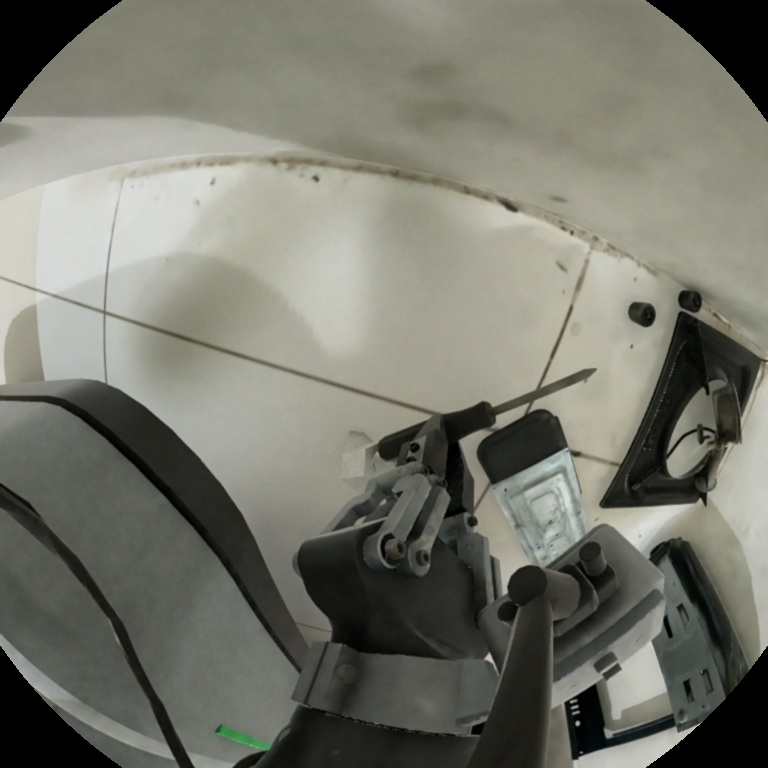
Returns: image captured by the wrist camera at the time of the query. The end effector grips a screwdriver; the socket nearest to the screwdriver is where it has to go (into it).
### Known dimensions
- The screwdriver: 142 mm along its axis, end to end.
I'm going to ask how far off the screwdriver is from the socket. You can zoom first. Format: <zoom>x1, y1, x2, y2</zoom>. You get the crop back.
<zoom>340, 370, 490, 520</zoom>
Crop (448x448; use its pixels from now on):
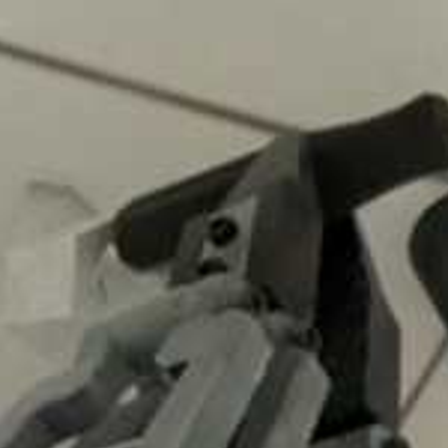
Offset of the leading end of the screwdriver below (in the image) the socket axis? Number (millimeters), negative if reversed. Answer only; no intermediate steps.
-9.6
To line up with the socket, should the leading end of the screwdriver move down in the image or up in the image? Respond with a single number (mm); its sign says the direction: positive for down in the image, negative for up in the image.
9.6
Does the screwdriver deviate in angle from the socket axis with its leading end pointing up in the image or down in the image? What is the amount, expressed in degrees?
4° down
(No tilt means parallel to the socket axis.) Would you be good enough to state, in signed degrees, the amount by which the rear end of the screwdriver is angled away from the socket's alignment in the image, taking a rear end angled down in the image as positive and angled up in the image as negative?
-4°
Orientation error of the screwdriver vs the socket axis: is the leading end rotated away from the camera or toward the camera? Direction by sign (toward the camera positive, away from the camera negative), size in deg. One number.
9
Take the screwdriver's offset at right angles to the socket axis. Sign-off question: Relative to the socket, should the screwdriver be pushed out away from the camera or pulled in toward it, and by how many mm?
In toward the camera, 1.6 mm
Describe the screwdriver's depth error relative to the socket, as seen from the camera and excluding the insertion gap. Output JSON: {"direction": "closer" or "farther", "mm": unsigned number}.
{"direction": "farther", "mm": 1.6}
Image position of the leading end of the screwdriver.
[132, 241]
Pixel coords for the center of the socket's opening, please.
[128, 285]
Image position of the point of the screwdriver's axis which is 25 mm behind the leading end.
[218, 212]
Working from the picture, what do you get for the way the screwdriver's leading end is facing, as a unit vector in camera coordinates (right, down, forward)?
[-0.73, 0.37, 0.58]
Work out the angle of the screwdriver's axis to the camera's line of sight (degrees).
50
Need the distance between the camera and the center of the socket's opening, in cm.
22.0 cm
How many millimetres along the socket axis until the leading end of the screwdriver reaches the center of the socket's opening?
2.4 mm
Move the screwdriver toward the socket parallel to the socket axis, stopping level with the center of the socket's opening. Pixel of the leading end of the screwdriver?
[125, 243]
